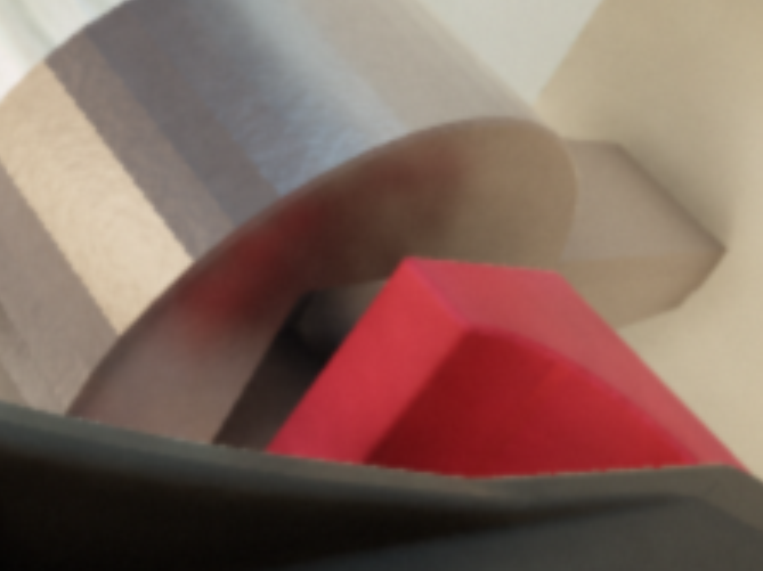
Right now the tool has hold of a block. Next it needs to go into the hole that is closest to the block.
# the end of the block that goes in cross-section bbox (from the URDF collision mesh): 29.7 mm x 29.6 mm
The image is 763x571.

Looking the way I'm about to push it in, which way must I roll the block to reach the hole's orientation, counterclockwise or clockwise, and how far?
Counterclockwise, 9°.
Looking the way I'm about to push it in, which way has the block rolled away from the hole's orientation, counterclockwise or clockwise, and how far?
Clockwise, 9°.
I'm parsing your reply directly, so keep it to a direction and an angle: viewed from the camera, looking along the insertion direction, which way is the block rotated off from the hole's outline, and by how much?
clockwise 9°
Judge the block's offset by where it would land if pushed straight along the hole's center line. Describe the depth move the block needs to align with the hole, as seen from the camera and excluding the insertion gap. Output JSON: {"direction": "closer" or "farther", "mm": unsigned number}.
{"direction": "farther", "mm": 9}
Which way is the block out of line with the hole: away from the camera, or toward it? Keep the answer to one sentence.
It is out of line toward the camera.
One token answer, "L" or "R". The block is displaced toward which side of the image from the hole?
R
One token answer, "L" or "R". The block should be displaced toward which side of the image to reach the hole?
L
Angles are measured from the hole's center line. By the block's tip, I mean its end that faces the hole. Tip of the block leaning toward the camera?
No
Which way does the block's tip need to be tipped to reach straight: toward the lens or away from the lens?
Toward the lens, by 4°.
